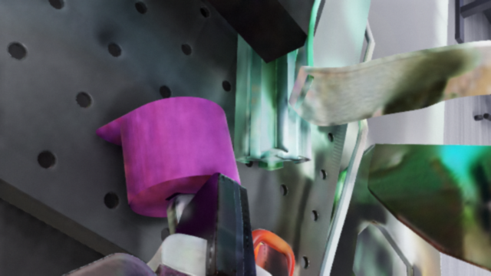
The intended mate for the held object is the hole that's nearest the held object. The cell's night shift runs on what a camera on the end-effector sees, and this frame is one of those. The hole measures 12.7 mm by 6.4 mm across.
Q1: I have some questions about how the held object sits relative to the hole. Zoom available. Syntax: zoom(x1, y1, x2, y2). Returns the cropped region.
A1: zoom(130, 140, 230, 240)
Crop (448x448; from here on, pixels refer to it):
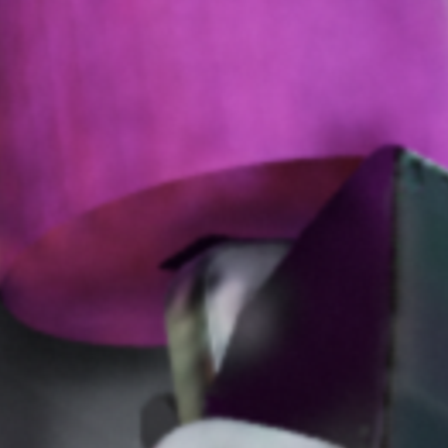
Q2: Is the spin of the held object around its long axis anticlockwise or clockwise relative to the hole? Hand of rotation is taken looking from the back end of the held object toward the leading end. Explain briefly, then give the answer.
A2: Across its leading end, its midline runs from [181, 248] to [307, 244]
Matched to the hole, that would run from [187, 244] to [300, 248]
So it's rolled about 10° anticlockwise
=> Anticlockwise
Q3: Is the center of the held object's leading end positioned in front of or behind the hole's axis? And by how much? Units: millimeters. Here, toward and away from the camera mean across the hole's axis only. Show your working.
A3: Leading end at [245, 246], hole at [252, 259]
Gap along the axis ≈ 1.2 mm
Pushed straight in, it lands at [243, 230]
Its miss has a component of 29.9 px toward the viewer
Scale that way ≈ 5.0 px/mm
Offset = 29.9 / 5.0 = 6.0 mm
=> In front, 6.0 mm
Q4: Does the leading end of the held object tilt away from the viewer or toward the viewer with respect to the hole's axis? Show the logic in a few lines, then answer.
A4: If it were straight, the held object would be seen about 70° from end-on
It's seen about 76° from end-on
Its back end leans 76 - 70 = 6° away from the viewer, so its leading end points toward the viewer
=> Toward
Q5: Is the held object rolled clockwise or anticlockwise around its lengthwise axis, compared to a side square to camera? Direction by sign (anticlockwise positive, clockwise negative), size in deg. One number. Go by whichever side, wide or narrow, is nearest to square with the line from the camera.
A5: -31
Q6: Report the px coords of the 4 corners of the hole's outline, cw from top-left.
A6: [152, 268], [207, 233], [348, 249], [293, 282]
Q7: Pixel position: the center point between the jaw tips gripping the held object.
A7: [368, 262]
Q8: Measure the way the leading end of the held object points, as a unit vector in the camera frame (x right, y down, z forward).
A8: [-0.20, -0.92, 0.33]
